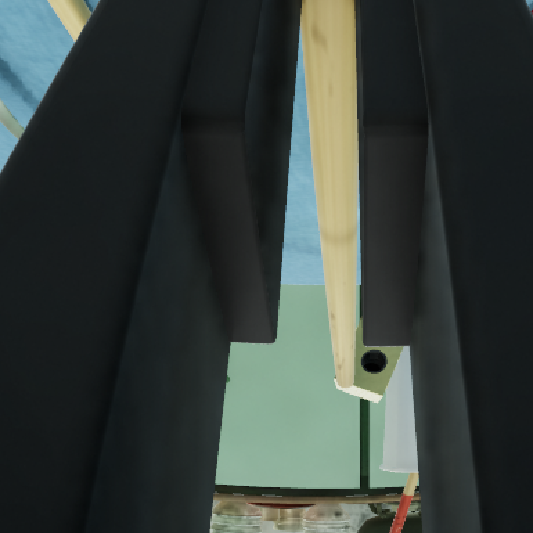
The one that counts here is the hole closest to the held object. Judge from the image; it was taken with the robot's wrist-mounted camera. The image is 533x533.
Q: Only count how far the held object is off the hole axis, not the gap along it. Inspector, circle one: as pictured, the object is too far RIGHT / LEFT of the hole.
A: Left

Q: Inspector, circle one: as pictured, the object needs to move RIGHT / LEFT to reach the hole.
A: Right

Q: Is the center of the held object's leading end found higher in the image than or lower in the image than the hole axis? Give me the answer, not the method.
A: lower

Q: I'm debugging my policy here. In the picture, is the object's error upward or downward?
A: Downward

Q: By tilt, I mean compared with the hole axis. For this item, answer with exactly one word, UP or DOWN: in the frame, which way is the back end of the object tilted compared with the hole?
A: UP

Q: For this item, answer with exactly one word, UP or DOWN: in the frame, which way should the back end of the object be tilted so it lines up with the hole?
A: DOWN

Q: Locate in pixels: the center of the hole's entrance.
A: (374, 361)

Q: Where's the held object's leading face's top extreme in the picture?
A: (345, 374)

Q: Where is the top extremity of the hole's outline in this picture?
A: (374, 351)

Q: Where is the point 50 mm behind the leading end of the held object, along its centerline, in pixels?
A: (341, 293)

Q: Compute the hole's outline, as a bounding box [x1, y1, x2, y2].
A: [362, 351, 385, 371]

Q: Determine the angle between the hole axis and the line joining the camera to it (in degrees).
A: 5°

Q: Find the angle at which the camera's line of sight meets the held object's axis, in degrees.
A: 19°

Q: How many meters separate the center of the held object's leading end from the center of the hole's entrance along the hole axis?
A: Hard to tell from nearly end-on: roughly 0.021 to 0.045 m. A look from the side would help.

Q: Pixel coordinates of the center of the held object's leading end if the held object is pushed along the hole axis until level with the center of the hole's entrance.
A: (346, 388)

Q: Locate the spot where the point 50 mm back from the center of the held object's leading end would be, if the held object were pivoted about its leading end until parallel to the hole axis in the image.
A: (342, 364)

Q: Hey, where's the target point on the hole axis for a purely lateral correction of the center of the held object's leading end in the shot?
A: (377, 349)

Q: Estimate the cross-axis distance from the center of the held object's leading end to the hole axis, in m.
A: 0.011 m
